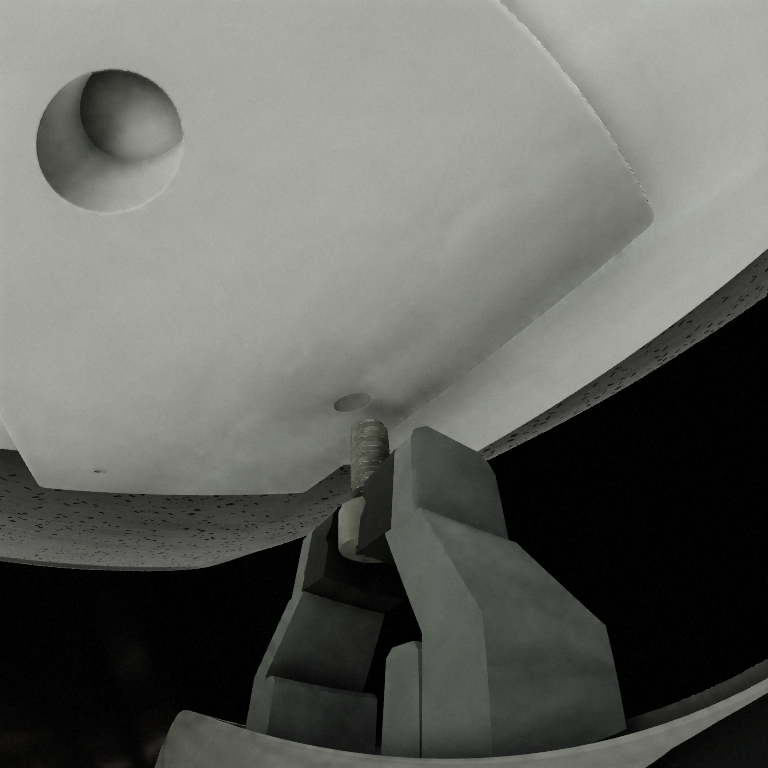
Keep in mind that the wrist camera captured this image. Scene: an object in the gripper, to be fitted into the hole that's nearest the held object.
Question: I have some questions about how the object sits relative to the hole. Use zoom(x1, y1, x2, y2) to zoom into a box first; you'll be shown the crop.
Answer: zoom(300, 350, 460, 510)
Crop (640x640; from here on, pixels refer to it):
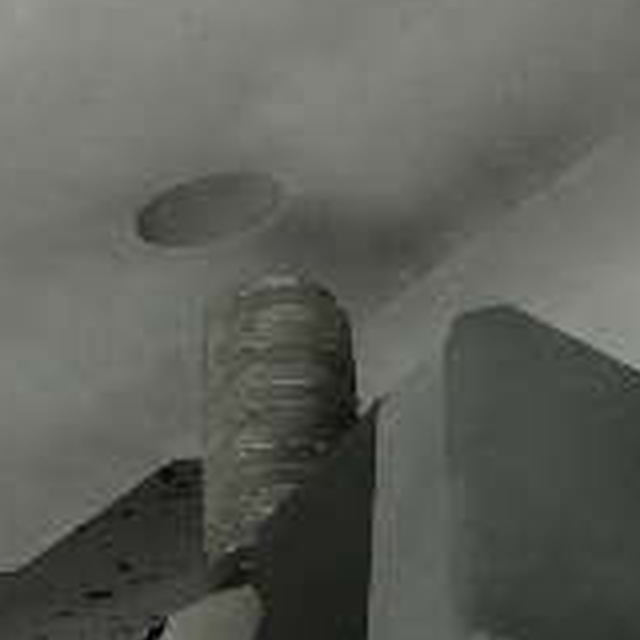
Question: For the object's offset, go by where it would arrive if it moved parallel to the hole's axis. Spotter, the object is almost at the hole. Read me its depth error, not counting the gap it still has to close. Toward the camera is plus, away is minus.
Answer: +3 mm
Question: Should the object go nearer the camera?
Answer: No
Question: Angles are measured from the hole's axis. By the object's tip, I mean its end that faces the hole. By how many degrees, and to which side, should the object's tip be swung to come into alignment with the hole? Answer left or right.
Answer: 9 degrees, left
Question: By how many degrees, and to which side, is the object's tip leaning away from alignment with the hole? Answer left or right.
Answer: 9 degrees, right
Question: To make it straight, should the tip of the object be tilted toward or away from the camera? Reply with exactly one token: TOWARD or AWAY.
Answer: TOWARD
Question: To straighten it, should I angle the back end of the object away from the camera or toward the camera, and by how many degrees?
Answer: Away from the camera, 21 degrees
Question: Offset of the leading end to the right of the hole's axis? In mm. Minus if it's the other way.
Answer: 2
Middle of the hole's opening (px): x=211, y=214
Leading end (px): x=276, y=325
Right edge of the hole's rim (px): x=285, y=195
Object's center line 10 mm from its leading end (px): x=283, y=471
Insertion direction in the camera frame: [-0.25, -0.85, 0.46]
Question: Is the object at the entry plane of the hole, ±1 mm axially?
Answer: No
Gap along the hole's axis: 9 mm
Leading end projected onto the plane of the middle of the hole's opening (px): x=239, y=184
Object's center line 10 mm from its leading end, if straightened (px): x=321, y=495
